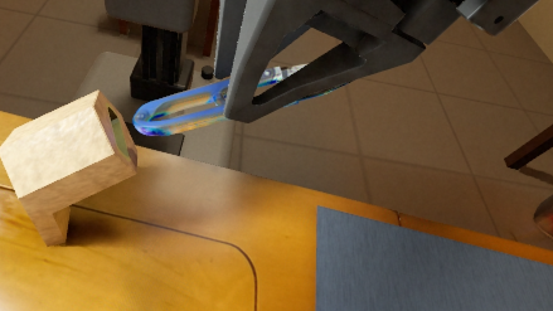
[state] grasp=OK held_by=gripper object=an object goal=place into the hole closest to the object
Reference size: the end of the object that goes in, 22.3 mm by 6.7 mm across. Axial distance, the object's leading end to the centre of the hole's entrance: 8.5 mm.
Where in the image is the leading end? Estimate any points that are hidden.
(134, 124)
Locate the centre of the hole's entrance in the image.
(118, 131)
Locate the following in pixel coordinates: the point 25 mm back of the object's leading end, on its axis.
(183, 111)
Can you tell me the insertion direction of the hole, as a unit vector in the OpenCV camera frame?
[-0.91, 0.42, -0.02]
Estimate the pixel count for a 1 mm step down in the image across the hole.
2.0
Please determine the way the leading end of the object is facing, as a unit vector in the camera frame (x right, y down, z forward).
[-0.97, 0.26, -0.01]
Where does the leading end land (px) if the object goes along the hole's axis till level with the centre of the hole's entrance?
(118, 131)
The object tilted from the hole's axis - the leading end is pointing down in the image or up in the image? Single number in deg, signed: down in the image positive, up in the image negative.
-10.0
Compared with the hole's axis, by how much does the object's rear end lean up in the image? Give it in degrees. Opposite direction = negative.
-10.0
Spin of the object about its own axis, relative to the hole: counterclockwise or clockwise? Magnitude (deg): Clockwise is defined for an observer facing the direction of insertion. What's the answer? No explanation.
7.5° clockwise
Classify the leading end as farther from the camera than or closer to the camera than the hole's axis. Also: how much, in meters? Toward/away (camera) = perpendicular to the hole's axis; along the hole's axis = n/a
Can't tell exactly from this view: somewhere between 0.0050 m closer and 0.0050 m farther. A closer look or another angle would help.
